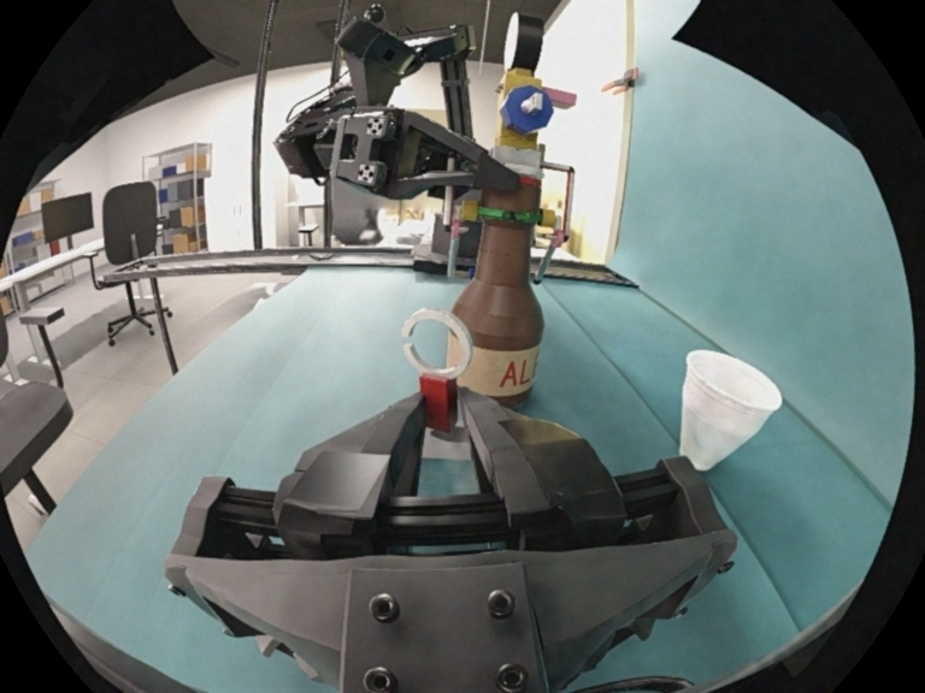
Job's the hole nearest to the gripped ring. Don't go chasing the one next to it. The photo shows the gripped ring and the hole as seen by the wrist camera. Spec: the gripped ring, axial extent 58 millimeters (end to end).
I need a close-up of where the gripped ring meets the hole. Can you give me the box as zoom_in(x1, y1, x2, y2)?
zoom_in(320, 250, 530, 460)
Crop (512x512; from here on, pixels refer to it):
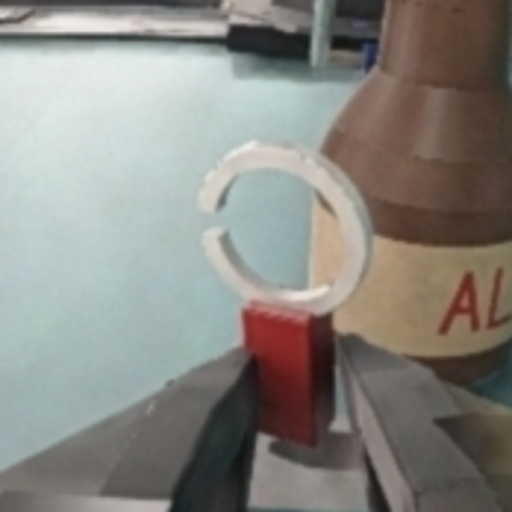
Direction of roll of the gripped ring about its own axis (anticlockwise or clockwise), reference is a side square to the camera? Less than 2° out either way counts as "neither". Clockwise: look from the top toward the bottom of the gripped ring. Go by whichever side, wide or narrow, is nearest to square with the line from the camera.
Clockwise
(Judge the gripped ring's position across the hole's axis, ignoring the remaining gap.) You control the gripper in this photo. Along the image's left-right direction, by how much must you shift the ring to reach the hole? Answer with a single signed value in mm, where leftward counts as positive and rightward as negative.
-9.5 mm
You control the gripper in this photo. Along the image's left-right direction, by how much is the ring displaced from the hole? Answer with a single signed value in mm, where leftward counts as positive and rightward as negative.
+9.5 mm
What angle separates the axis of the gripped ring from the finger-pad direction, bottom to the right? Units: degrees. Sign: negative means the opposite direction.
-0.1
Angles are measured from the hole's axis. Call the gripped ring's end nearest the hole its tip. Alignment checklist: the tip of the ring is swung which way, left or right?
right
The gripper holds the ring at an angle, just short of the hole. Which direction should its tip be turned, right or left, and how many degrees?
Left, 5.2 degrees
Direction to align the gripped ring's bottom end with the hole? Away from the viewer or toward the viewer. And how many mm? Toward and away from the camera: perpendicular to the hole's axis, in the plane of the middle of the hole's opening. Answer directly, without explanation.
Away, 3.2 mm
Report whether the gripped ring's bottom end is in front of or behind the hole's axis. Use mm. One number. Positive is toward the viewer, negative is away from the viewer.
3.2
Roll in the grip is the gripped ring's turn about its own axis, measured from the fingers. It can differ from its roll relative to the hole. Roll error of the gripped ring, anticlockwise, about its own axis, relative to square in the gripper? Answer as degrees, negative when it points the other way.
-26.2
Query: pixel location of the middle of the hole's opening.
(340, 450)
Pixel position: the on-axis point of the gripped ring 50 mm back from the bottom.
(280, 188)
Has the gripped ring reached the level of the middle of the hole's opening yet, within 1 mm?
No
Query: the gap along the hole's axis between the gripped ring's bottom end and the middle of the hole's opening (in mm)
7.7 mm
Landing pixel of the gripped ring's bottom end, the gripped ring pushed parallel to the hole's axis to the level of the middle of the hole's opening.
(292, 456)
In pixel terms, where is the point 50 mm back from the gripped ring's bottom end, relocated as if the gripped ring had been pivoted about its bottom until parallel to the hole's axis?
(307, 188)
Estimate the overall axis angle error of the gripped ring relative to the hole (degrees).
5.2°
